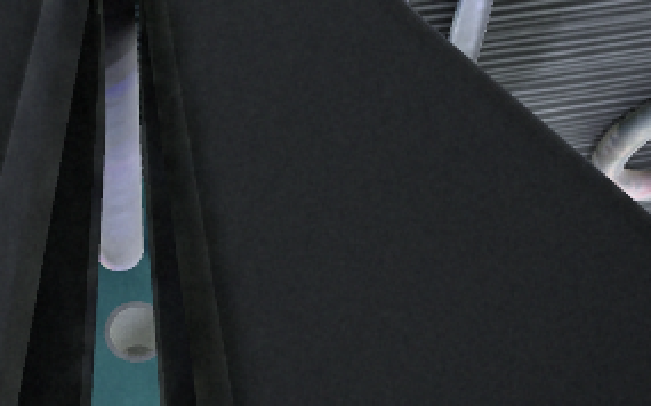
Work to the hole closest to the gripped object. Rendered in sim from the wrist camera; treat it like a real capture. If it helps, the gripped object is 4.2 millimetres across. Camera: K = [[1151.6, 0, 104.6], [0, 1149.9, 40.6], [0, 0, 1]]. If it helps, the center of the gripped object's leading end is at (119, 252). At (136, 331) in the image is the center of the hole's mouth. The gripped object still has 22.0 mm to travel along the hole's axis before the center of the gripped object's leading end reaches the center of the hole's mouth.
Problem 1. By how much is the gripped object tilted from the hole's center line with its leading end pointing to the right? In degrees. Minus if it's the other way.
0
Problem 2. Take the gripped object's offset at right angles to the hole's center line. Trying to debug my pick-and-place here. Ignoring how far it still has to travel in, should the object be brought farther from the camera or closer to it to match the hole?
Farther
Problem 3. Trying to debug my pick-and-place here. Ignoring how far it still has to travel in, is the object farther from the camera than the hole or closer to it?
Closer
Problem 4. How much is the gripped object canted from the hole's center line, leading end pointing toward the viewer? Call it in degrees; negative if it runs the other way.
-1
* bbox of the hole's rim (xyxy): [110, 307, 162, 356]
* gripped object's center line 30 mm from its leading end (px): (107, 50)
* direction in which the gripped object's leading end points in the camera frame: [0.04, 0.60, 0.80]
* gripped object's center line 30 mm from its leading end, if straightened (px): (105, 46)
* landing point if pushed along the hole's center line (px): (126, 350)
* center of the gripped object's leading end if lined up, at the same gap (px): (131, 230)
